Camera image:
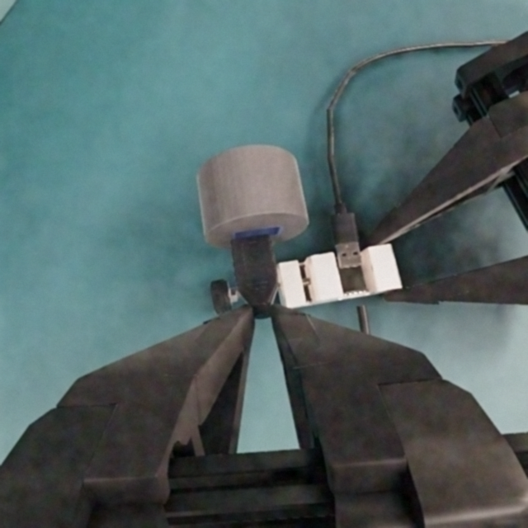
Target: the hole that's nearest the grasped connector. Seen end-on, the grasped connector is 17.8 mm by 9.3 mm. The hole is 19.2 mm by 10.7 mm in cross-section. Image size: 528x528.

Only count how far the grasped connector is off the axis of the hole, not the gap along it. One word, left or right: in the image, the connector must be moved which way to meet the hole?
right
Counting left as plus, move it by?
-3.6 mm
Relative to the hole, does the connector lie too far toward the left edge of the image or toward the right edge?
It lies too far toward the left edge.
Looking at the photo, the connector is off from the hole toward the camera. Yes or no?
No
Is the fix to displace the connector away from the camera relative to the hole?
No
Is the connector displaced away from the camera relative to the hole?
Yes
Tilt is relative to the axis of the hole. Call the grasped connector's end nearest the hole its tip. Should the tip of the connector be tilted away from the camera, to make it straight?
No
